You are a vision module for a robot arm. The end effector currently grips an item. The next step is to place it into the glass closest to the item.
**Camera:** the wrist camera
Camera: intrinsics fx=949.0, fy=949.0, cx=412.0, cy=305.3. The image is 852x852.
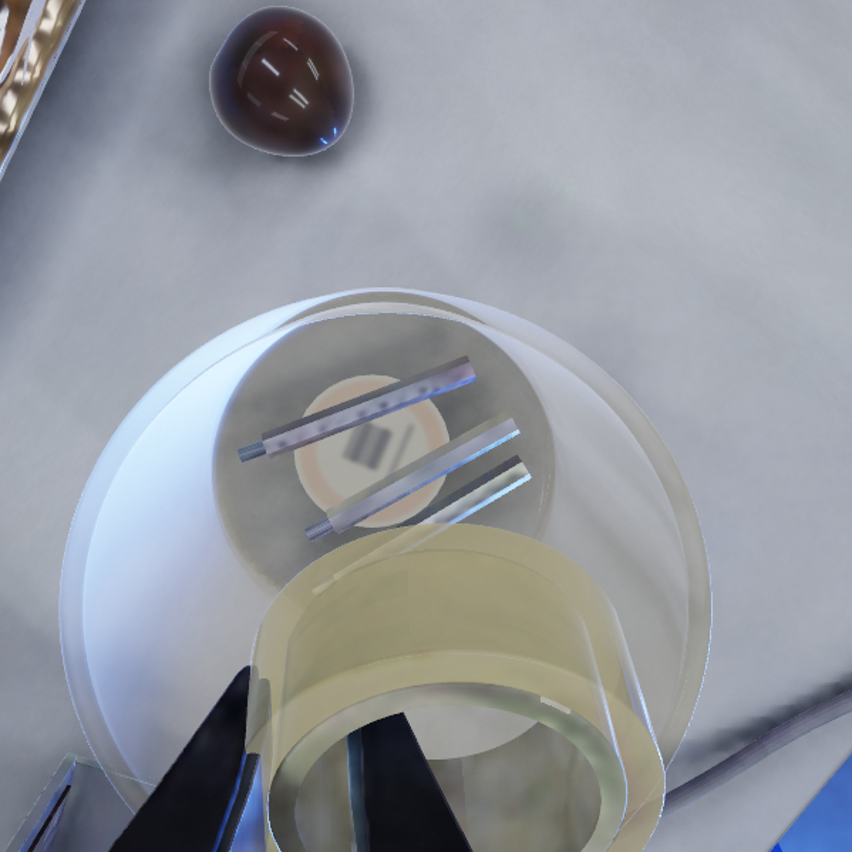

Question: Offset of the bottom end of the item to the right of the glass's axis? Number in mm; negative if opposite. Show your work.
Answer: Leading end at (438, 669), glass at (388, 611)
Gap along the axis ≈ 10.5 mm
Pushed straight in, it lands at (433, 632)
Its miss has a component of 42.6 px to the right
Scale that way ≈ 8.23 px/mm
Offset = 42.6 / 8.23 = 5.2 mm
So: +5.2
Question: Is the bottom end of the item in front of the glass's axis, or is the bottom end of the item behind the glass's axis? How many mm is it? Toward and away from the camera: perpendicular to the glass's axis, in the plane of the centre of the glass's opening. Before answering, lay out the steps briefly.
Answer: Leading end at (438, 669), glass at (388, 611)
Gap along the axis ≈ 10.5 mm
Pushed straight in, it lands at (433, 632)
Its miss has a component of 25.0 px away from the viewer
Scale that way ≈ 8.1 px/mm
Offset = 25.0 / 8.1 = 3.1 mm
So: Behind, 3.1 mm
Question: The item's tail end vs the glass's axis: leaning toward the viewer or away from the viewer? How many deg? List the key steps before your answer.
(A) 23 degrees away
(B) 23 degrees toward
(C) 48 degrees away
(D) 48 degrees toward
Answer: If it were straight, the item would be seen about 24° from end-on
It's seen about 47° from end-on
Its tail end leans 47 - 24 = 23° away from the viewer, so its leading end points toward the viewer
So: A
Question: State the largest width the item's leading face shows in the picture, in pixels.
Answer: 374 px
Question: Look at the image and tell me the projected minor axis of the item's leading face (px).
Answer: 272 px
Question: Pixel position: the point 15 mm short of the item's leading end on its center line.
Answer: (447, 791)
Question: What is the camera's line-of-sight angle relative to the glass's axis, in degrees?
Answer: 20 degrees
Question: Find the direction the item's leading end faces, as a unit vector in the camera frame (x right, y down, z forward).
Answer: [-0.03, -0.44, 0.90]
